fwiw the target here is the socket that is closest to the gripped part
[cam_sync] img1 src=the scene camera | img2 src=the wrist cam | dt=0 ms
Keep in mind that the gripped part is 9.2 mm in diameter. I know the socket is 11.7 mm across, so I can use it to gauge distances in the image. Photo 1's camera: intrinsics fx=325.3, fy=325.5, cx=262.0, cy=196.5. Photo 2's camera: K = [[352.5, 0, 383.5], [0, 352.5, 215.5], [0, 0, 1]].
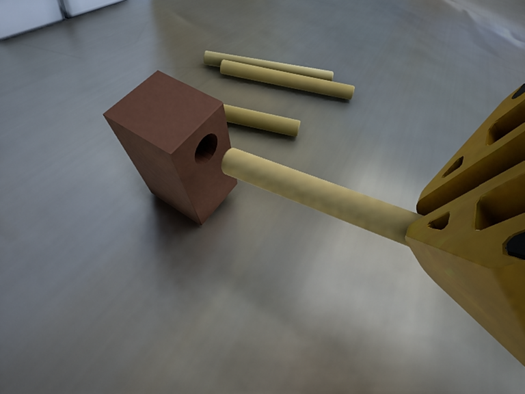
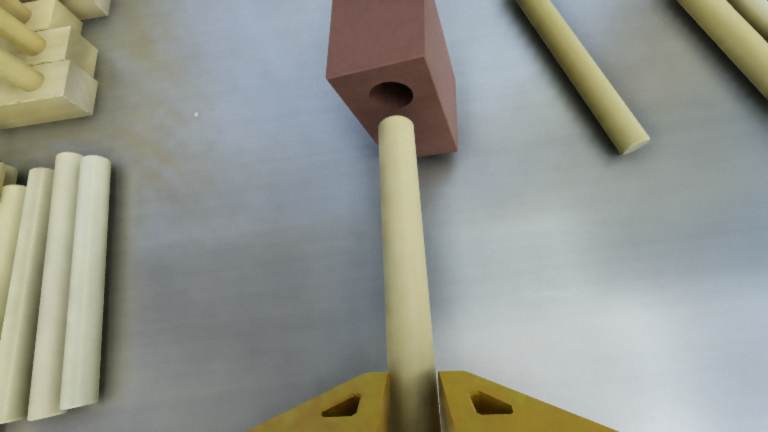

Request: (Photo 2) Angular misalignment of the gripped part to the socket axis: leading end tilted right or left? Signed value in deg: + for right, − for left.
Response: -4
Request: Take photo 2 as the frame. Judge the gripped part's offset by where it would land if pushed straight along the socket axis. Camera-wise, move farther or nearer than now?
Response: Nearer
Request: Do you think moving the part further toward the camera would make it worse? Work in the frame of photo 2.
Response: No
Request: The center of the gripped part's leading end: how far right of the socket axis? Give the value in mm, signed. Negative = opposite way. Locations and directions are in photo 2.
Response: 1.3
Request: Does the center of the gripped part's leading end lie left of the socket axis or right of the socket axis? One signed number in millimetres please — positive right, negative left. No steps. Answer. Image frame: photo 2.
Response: 1.3
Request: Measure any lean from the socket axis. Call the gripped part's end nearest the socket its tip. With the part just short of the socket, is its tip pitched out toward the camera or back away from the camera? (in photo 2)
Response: Back away from the camera
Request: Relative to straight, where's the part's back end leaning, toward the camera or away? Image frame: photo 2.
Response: It's leaning toward the camera.
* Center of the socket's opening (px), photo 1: (206, 149)
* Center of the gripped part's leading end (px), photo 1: (228, 160)
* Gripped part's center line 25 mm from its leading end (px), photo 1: (296, 186)
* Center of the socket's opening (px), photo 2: (391, 96)
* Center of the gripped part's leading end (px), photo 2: (395, 125)
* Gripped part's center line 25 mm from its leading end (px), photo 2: (401, 214)
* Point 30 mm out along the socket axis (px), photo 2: (388, 203)
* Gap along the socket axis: 8.4 mm
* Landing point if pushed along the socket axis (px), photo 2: (396, 98)
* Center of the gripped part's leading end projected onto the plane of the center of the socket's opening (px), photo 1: (208, 149)
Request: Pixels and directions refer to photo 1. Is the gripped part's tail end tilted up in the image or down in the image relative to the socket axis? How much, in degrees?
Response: 8 degrees up
